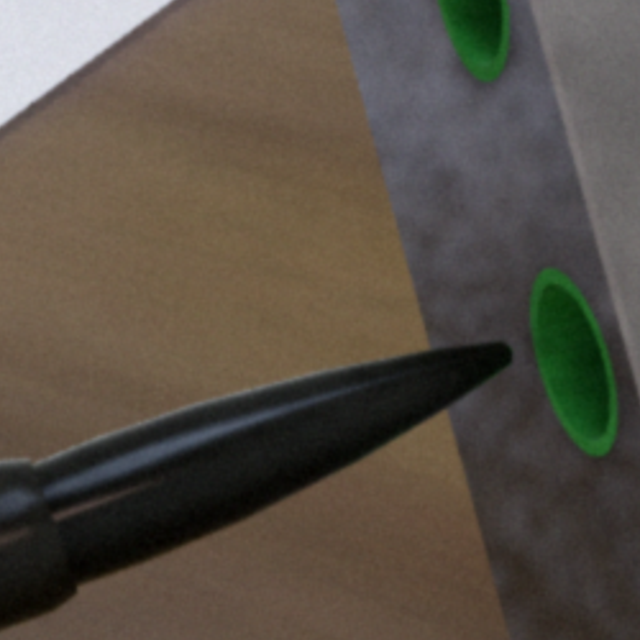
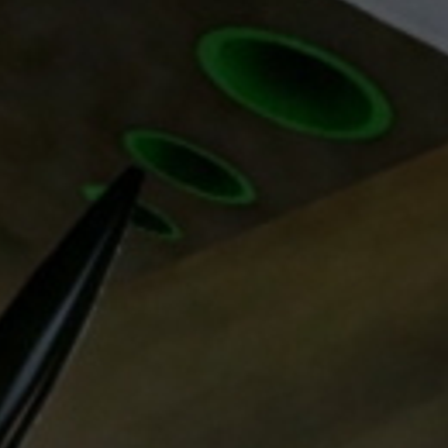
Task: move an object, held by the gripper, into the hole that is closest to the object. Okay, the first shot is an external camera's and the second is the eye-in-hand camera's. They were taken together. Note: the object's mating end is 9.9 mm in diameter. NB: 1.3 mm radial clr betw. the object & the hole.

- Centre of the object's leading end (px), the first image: (512,349)
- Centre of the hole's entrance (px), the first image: (572,362)
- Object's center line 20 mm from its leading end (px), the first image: (279,439)
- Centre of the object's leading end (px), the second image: (140,165)
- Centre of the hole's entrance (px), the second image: (187,167)
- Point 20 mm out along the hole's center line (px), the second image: (97,332)
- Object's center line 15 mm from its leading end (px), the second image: (64,288)
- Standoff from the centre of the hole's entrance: 3 mm
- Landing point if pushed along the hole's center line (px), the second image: (152,142)
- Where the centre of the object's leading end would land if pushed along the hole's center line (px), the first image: (544,341)
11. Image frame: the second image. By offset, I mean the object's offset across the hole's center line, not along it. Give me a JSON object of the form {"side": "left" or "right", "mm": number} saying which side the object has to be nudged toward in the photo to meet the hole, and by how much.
{"side": "right", "mm": 4}
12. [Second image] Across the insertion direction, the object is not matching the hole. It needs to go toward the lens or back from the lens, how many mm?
Back from the lens, 3 mm.
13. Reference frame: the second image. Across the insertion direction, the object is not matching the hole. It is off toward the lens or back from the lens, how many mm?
Toward the lens, 3 mm.
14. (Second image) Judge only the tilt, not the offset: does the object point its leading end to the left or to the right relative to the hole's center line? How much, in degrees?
3° right
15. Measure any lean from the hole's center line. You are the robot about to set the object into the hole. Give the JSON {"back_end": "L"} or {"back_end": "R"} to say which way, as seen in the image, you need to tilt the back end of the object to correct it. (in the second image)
{"back_end": "R"}
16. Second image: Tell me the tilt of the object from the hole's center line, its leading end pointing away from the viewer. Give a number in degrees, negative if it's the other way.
-5
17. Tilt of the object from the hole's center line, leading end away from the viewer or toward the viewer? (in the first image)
Toward
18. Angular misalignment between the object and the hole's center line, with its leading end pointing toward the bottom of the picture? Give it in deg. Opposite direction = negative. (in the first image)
-5
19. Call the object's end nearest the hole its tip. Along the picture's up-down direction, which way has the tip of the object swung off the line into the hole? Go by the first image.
Upward
